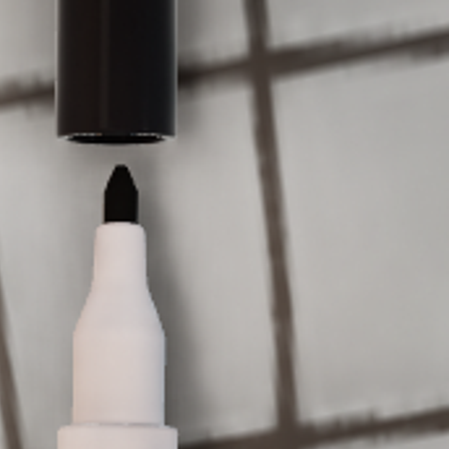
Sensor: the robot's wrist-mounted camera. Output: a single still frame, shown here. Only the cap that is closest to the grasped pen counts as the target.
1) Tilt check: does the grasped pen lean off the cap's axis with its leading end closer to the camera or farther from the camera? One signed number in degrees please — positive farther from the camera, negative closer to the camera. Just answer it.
10
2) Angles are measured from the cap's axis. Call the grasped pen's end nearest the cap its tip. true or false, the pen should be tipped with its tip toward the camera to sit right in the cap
true
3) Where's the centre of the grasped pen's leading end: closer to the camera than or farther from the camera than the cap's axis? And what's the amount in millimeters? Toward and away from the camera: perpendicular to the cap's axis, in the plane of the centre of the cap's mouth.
Can't tell exactly from this view: somewhere between 13 mm closer and 0 mm. A closer look or another angle would help.
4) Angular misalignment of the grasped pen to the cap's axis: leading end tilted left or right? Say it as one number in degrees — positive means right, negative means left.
0
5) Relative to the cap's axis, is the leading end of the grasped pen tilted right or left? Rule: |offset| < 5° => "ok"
ok
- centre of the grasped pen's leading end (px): (121, 166)
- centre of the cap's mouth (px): (116, 139)
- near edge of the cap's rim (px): (116, 134)
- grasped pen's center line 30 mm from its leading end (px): (118, 417)
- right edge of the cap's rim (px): (164, 139)
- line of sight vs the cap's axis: 84°
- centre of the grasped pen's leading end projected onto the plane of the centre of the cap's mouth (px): (121, 137)
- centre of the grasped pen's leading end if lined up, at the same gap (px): (116, 168)
